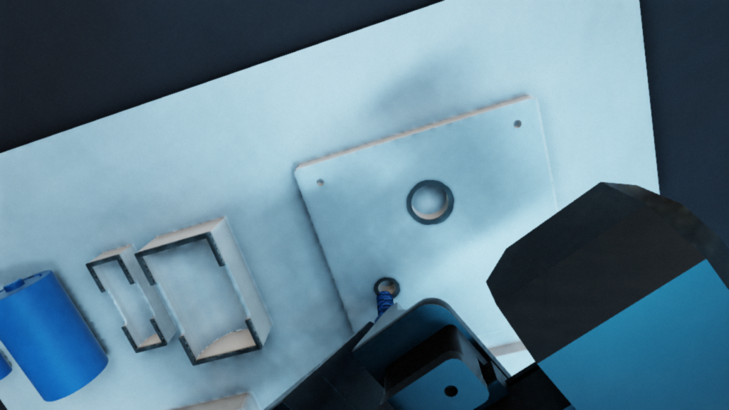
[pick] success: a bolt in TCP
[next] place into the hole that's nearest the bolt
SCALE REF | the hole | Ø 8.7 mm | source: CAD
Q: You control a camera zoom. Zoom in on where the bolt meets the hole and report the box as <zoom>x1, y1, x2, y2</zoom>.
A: <zoom>320, 240, 420, 340</zoom>
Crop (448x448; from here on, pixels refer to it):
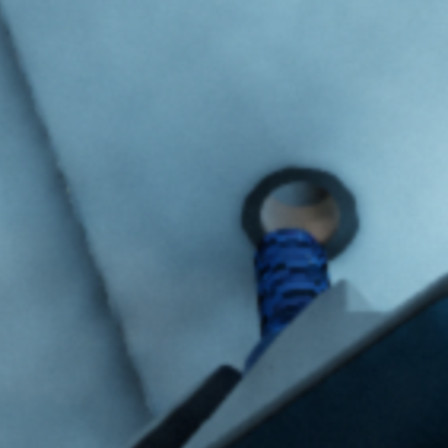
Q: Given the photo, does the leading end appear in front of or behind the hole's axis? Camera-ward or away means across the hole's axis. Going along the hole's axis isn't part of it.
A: behind
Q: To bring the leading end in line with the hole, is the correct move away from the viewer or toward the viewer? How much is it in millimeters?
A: toward, 2 mm
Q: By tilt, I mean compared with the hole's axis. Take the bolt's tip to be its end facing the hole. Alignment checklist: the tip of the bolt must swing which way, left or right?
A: right
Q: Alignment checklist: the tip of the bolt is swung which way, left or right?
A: left
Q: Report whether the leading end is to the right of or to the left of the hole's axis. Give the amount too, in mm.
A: left, 1 mm
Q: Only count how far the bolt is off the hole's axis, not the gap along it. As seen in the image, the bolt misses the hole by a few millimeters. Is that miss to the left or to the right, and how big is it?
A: To the left, 1 mm
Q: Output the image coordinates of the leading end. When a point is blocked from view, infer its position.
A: (289, 257)
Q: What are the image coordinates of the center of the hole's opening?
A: (300, 217)
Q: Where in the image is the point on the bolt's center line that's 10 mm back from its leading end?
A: (296, 313)
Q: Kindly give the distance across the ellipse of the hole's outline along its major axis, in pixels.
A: 79 px
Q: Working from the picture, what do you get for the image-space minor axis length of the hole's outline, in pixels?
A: 69 px
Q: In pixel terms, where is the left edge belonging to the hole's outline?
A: (260, 216)
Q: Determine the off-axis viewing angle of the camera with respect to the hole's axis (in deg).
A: 30 deg
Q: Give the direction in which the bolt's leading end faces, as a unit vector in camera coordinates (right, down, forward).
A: [-0.03, -0.38, 0.93]
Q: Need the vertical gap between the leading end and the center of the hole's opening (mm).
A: 6 mm
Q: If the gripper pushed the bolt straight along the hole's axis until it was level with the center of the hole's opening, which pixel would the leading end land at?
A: (290, 230)
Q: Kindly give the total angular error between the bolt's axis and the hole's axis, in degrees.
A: 5 deg
